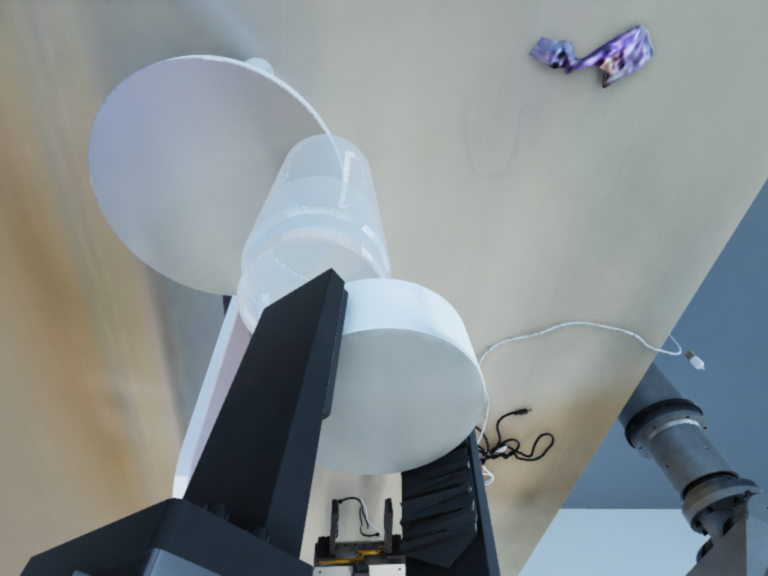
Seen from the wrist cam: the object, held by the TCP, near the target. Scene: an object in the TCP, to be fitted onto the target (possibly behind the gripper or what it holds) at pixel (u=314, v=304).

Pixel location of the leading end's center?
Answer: (375, 356)
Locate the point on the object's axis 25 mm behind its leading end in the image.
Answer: (380, 408)
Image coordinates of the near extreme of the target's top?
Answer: (311, 236)
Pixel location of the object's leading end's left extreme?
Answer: (281, 357)
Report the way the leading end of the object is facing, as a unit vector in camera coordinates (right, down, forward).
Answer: [-0.08, -0.54, 0.84]
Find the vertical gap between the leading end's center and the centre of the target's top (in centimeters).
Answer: 3.28 cm
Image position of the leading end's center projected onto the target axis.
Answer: (308, 356)
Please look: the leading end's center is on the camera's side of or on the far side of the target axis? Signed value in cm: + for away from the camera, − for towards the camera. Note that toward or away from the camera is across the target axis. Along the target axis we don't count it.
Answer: +0.02
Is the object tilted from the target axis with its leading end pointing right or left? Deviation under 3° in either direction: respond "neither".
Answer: neither
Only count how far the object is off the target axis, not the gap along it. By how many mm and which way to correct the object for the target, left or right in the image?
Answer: 24.7 mm left
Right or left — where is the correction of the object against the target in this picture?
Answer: Left
